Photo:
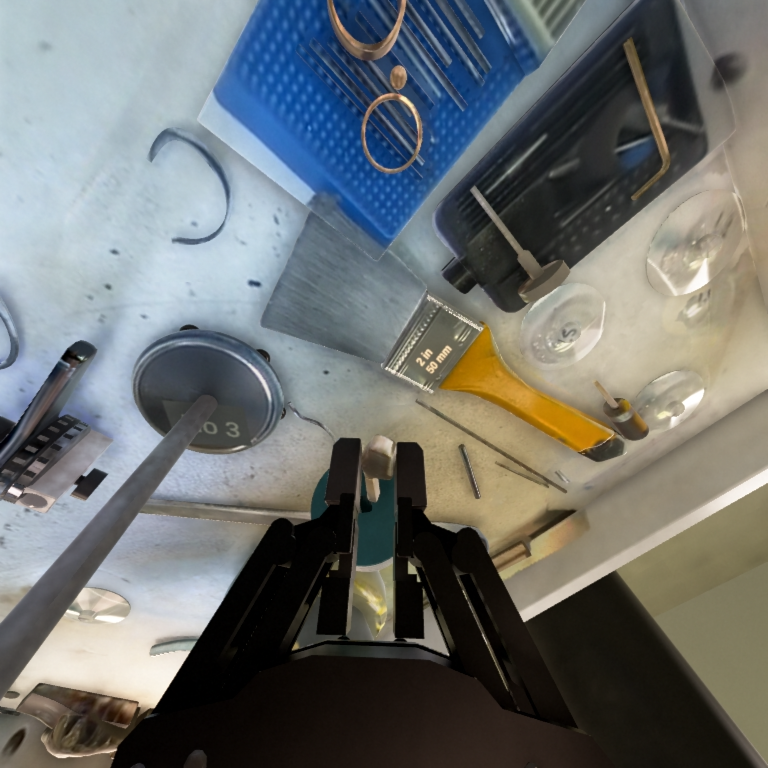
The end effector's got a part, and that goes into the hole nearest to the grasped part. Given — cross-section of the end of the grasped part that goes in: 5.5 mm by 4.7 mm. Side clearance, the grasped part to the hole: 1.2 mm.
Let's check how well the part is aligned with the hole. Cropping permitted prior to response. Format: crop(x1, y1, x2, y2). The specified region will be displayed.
crop(320, 430, 420, 530)
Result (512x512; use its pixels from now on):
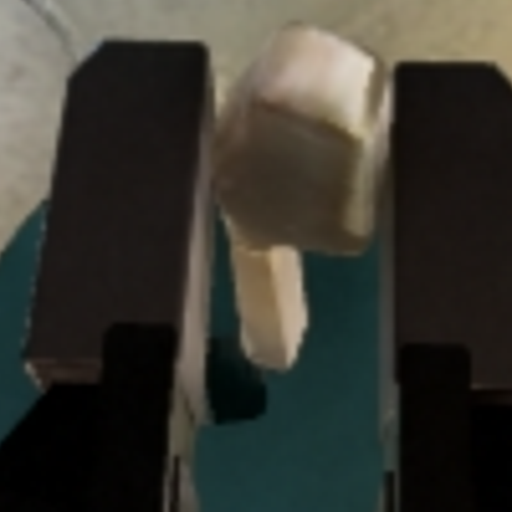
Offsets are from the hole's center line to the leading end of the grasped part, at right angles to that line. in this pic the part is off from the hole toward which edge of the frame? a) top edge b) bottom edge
a
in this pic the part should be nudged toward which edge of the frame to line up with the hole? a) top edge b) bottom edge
b
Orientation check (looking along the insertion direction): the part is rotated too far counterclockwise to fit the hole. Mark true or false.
False
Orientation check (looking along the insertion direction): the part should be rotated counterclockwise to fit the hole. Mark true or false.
True
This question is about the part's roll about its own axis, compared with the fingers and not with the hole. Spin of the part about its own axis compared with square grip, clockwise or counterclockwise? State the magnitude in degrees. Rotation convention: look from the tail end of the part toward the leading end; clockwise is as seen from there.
Clockwise, 16 degrees
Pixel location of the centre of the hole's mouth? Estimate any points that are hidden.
(227, 378)
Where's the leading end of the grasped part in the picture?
(275, 339)
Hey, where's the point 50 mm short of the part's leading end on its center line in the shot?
(254, 147)
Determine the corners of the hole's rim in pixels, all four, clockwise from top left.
(187, 339), (261, 330), (269, 417), (193, 427)
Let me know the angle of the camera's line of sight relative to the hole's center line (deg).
14 degrees
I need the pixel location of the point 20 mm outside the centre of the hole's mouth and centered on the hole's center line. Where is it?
(214, 319)
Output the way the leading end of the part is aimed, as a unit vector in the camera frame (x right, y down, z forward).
[0.00, 0.56, 0.83]
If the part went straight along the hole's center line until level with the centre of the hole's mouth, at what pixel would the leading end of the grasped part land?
(276, 349)
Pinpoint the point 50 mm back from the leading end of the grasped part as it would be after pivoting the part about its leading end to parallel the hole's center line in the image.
(253, 137)
